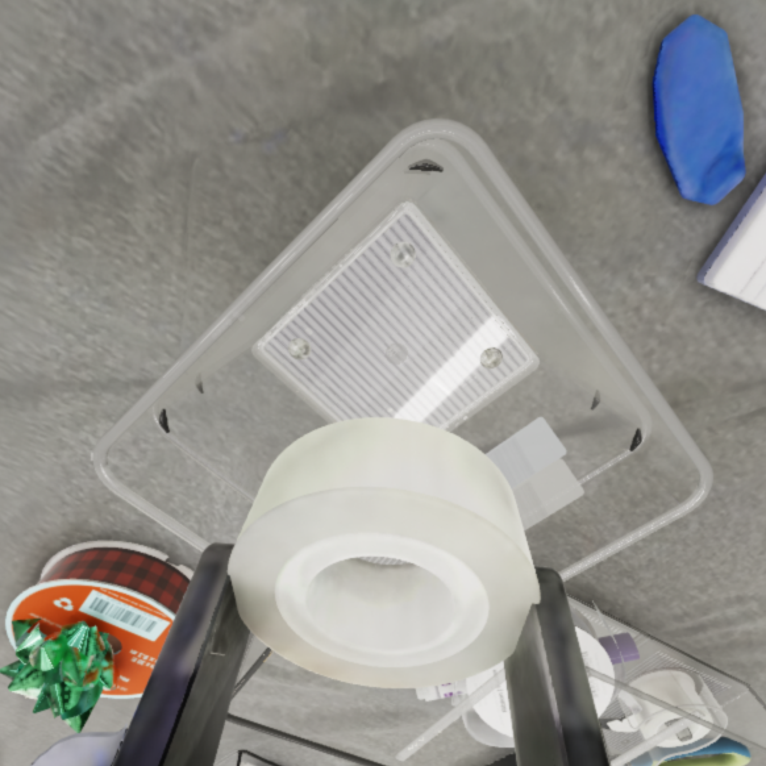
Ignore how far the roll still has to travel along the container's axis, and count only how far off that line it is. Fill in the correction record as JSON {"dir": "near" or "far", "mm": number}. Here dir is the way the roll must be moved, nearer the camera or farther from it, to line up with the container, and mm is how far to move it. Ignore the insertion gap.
{"dir": "near", "mm": 6}
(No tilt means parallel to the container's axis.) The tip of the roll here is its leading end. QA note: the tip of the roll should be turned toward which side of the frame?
Left
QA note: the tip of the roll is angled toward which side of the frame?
Right
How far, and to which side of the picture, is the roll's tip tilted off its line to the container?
5° to the right
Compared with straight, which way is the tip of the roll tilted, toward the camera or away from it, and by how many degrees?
Toward the camera, 4°
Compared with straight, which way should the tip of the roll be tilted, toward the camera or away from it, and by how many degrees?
Away from the camera, 4°
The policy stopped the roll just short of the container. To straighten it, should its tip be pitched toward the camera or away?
Its tip should be pitched away from the camera.
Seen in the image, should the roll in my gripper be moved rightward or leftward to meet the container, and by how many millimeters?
Rightward, 5 mm
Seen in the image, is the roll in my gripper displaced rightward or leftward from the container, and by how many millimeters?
Leftward, 5 mm
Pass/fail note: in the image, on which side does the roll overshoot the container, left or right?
Left
